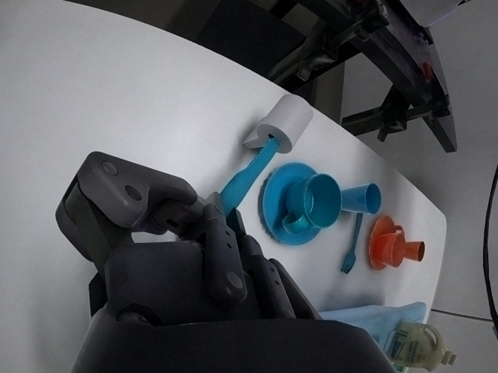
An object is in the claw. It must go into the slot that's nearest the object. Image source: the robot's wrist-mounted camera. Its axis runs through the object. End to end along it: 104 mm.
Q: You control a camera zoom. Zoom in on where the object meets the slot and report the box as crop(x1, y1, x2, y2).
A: crop(220, 90, 320, 190)
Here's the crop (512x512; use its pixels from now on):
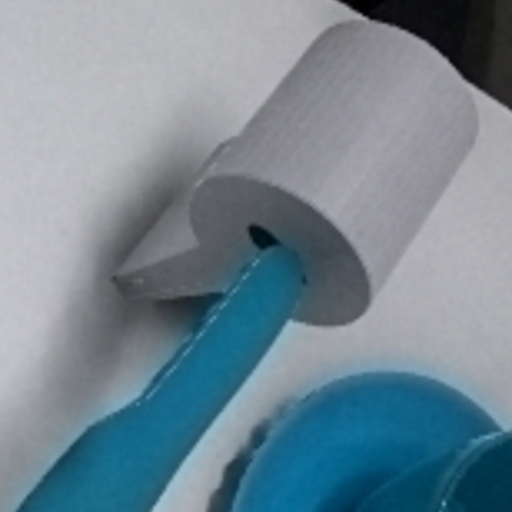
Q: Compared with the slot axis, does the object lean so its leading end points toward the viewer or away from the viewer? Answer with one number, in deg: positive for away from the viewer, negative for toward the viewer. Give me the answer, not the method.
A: 11
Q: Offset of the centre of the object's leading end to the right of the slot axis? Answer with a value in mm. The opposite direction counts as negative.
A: 2.5
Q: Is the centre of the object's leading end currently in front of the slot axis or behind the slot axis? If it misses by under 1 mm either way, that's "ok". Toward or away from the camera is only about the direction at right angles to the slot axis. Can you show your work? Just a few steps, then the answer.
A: Leading end at (294,255), slot at (277,254)
Gap along the axis ≈ 2.1 mm
Pushed straight in, it lands at (300,247)
Its miss has a component of 19.7 px toward the viewer
Scale that way ≈ 3.09 px/mm
Offset = 19.7 / 3.09 = 6.4 mm
Final answer: in front
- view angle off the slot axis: 58°
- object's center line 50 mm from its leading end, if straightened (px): (133,482)
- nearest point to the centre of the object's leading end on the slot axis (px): (271,263)
